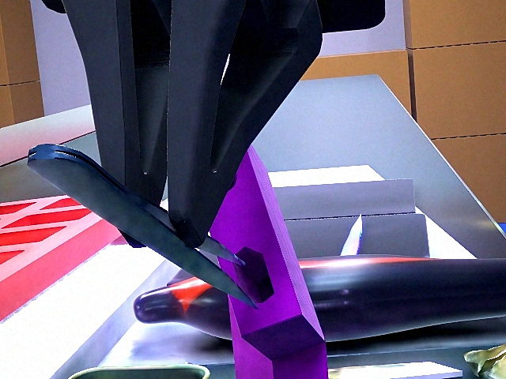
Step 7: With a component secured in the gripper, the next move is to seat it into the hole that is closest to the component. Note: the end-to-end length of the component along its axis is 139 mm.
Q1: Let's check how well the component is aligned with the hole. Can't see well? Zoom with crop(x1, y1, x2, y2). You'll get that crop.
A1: crop(170, 199, 350, 379)
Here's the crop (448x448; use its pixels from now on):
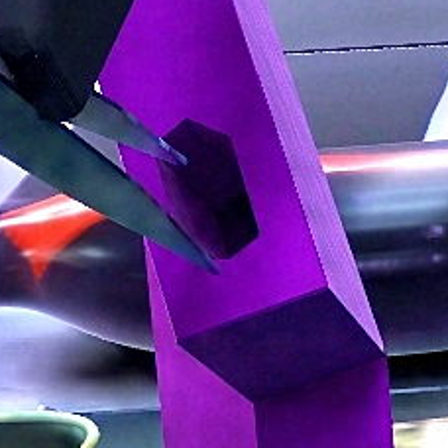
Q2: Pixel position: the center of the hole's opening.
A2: [205, 188]
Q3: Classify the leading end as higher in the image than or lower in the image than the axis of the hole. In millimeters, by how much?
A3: 6 mm lower
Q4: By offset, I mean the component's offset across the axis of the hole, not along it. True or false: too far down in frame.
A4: True
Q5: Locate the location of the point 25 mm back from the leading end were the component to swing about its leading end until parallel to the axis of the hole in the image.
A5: [147, 160]
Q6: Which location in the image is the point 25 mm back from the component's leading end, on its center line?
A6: [150, 184]
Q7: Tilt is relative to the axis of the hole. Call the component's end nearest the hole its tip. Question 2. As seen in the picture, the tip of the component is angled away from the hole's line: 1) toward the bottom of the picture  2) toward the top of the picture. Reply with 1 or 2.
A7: 2
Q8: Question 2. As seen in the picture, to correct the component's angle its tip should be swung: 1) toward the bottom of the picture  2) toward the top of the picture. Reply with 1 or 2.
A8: 1
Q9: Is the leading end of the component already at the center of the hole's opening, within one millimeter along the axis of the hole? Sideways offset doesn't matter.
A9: no
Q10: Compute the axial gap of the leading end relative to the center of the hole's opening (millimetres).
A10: 10
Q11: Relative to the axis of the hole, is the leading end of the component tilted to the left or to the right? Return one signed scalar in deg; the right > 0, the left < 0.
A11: -0.7
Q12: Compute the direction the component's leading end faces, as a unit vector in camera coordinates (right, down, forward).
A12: [0.21, 0.24, 0.95]
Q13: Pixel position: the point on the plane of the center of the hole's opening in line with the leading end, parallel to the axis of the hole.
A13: [220, 236]
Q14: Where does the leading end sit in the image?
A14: [201, 216]
